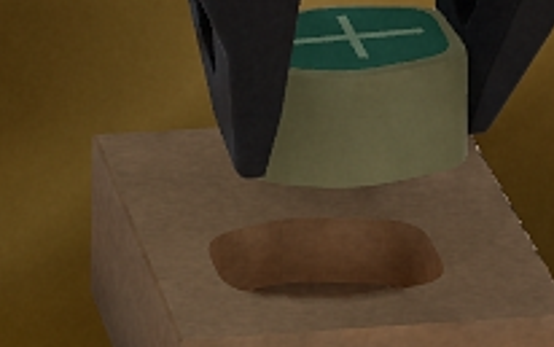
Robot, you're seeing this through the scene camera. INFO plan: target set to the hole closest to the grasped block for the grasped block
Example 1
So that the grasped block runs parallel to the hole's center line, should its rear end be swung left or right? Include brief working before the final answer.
Bottom at (349,148)
10 mm back along its center line: (349,79)
If it were straight, that would be at (352,80)
The difference has a component of 2.8 px left
At about 7.5 px/mm, that's 2.8 / 7.5 = 0.4 mm
Its rear end leans asin(0.4 / 10) = 2° that way, so its bottom points right
Final answer: Right
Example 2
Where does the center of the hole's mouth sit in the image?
(325,257)
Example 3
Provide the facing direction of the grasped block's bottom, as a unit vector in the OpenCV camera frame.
[0.01, 0.90, 0.44]
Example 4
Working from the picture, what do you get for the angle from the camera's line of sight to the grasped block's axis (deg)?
65°
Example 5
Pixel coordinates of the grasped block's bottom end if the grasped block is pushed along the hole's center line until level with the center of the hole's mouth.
(345,249)
